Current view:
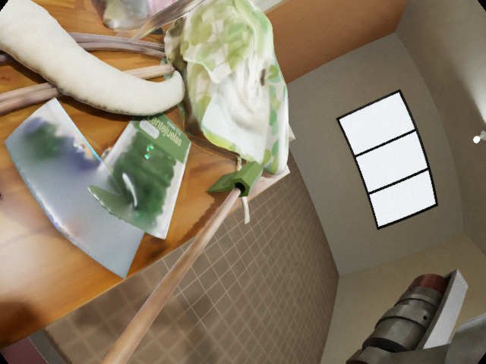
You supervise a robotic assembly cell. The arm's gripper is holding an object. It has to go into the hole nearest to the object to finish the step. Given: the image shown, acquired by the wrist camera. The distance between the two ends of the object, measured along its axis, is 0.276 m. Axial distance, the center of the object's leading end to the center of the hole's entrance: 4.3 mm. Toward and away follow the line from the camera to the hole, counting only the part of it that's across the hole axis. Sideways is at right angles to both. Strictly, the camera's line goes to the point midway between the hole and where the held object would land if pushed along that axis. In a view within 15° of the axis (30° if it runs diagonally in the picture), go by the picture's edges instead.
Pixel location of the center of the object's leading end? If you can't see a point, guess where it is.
(236, 191)
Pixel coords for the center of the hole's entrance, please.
(239, 188)
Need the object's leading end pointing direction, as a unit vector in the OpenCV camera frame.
[0.27, -0.39, 0.88]
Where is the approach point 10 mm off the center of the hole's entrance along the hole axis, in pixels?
(235, 192)
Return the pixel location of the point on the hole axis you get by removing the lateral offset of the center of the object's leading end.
(237, 190)
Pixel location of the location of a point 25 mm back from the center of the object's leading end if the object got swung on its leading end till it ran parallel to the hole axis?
(226, 203)
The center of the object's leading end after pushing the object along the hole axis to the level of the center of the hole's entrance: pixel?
(238, 189)
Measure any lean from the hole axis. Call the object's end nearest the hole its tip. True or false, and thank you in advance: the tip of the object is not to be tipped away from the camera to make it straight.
True
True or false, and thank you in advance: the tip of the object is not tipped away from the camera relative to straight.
False
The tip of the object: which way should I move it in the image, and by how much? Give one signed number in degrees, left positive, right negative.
-2°
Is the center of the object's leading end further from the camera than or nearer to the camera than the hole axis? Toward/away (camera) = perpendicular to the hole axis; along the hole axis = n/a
further
